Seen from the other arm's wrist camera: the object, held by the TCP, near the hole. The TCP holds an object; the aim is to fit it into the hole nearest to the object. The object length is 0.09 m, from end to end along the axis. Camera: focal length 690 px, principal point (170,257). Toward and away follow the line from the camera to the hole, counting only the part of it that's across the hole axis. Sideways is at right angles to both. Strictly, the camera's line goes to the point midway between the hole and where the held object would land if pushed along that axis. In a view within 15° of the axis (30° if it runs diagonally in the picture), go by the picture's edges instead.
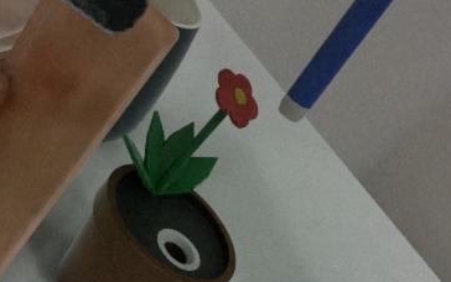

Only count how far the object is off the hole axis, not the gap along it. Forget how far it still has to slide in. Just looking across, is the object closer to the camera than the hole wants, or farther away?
farther away
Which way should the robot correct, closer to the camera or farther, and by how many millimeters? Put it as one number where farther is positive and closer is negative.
-8.1 mm
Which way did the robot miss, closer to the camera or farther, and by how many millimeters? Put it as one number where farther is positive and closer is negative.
+8.1 mm
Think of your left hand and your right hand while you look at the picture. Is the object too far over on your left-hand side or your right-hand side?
It's too far over on the left-hand side.
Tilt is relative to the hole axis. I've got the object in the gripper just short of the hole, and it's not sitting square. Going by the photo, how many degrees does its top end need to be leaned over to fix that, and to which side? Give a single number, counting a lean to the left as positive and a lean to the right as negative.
-6.9°
